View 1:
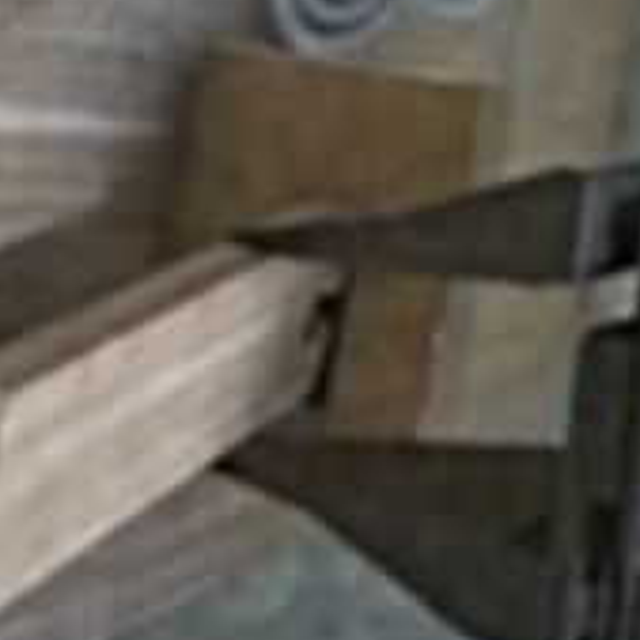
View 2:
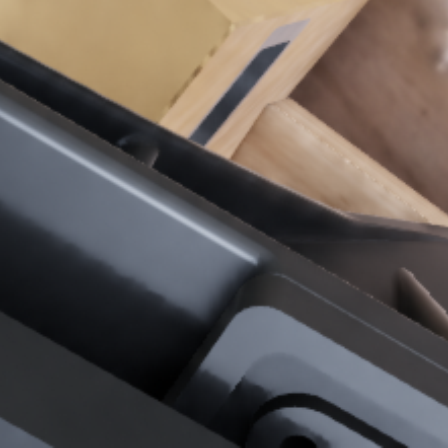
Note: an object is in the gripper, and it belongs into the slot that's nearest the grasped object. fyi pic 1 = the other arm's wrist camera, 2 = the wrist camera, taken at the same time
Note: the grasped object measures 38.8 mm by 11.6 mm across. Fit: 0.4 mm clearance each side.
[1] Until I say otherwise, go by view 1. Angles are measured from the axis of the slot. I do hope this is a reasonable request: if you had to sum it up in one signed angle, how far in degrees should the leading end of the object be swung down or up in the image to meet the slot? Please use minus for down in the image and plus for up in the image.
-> -5°
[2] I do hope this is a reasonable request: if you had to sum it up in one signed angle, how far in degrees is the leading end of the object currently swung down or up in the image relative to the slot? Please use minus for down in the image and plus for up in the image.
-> +5°
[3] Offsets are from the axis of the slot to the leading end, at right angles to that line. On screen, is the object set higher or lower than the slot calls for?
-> higher
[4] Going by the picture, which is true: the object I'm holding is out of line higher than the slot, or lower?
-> higher
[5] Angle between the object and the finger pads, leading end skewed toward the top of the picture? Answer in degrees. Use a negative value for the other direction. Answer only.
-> 1
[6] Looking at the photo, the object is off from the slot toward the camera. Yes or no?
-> Yes
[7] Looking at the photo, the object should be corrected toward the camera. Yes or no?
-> No
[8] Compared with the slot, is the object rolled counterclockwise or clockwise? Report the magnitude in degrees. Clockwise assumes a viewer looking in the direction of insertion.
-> Clockwise, 7 degrees
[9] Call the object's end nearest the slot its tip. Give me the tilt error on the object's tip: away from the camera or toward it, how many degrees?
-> Toward the camera, 5°
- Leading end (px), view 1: (311, 294)
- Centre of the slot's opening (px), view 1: (312, 320)
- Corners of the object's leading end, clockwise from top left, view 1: (312, 197), (364, 212), (311, 392), (258, 377)
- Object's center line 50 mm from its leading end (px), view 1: (214, 351)
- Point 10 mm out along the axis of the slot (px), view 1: (297, 326)
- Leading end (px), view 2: (212, 193)
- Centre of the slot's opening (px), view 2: (204, 132)
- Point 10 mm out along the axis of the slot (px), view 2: (247, 175)
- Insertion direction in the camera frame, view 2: [-0.71, -0.68, 0.21]
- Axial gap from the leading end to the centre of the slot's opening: 8 mm
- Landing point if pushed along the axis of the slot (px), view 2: (180, 160)
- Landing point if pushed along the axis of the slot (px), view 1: (322, 291)
